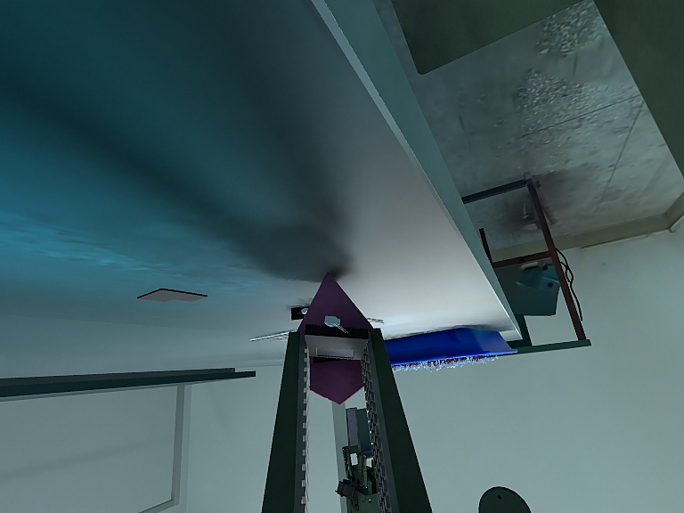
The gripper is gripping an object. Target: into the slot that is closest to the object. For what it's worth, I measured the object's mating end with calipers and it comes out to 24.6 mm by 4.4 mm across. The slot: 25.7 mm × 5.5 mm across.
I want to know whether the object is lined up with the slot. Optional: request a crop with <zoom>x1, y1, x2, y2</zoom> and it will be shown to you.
<zoom>260, 270, 380, 390</zoom>
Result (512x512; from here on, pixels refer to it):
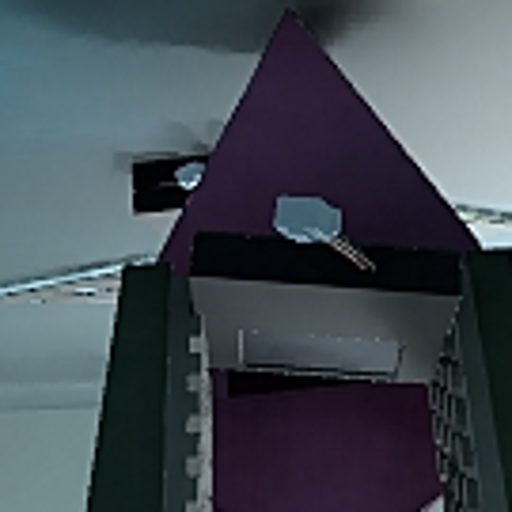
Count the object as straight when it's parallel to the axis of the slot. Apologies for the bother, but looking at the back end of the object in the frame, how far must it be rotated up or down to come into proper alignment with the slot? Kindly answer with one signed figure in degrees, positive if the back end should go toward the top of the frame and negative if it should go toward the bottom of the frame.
-12°
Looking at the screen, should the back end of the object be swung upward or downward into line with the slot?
downward
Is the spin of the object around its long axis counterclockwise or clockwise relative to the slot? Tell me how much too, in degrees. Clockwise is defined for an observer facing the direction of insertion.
10° clockwise
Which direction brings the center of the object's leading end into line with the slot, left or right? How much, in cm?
0.0 cm
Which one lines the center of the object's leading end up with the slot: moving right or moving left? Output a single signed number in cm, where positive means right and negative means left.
0.0
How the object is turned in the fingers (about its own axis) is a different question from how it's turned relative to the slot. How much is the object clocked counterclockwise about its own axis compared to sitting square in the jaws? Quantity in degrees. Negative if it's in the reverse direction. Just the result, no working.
-7
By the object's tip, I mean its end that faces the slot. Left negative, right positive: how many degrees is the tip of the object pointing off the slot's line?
-6°
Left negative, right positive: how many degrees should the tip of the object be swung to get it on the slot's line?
6°
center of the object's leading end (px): (319, 355)
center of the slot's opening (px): (321, 361)
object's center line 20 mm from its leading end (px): (324, 298)
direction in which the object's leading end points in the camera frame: [-0.04, 0.52, 0.85]
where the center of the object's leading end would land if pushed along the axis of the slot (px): (324, 358)
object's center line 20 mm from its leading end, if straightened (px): (302, 344)
